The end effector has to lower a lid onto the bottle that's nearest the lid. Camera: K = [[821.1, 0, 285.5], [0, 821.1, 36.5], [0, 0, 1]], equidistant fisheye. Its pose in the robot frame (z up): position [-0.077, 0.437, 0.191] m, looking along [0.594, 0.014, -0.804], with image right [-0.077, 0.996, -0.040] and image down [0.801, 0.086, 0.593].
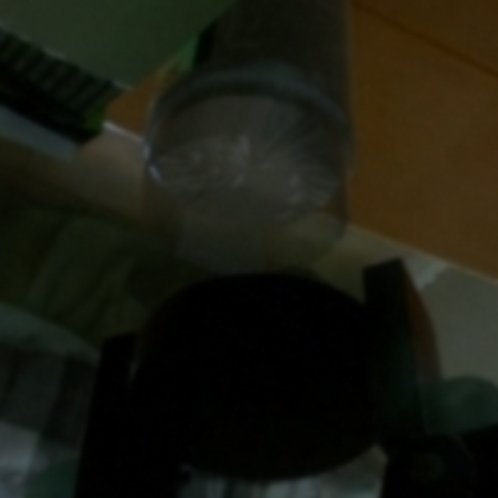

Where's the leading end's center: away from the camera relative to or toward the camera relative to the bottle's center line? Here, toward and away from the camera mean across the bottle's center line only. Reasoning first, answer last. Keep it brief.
Leading end at (263, 361), bottle at (248, 167)
Gap along the axis ≈ 37.0 mm
Pushed straight on, it lands at (273, 207)
Its miss has a component of 37.9 px away from the camera
Scale that way ≈ 3.37 px/mm
Offset = 37.9 / 3.37 = 11.2 mm
Answer: away

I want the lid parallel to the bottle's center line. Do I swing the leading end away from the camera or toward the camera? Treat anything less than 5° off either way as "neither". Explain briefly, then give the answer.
If it were straight, the lid would be seen about 59° from end-on
It's seen about 51° from end-on
Its back end leans 59 - 51 = 8° toward the camera, so its leading end points away from the camera
Answer: toward

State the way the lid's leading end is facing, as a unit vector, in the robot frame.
[0.15, -0.03, -0.99]

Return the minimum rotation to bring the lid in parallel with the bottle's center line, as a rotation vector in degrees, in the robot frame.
[2, 8, 0]

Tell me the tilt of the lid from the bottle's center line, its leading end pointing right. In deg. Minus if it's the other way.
-1

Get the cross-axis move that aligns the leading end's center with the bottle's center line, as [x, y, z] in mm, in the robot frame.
[-11.3, -5.8, 0.0]

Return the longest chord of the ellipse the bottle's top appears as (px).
188 px

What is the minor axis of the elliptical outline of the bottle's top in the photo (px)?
131 px

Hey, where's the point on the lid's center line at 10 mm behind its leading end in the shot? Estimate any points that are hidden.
(261, 406)

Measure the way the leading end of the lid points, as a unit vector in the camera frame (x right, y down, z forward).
[0.00, -0.47, 0.88]

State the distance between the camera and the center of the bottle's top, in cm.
16.2 cm

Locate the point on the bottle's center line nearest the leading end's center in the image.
(232, 324)

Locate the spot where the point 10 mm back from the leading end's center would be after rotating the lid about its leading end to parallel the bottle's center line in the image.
(259, 410)

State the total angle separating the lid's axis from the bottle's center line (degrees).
8°
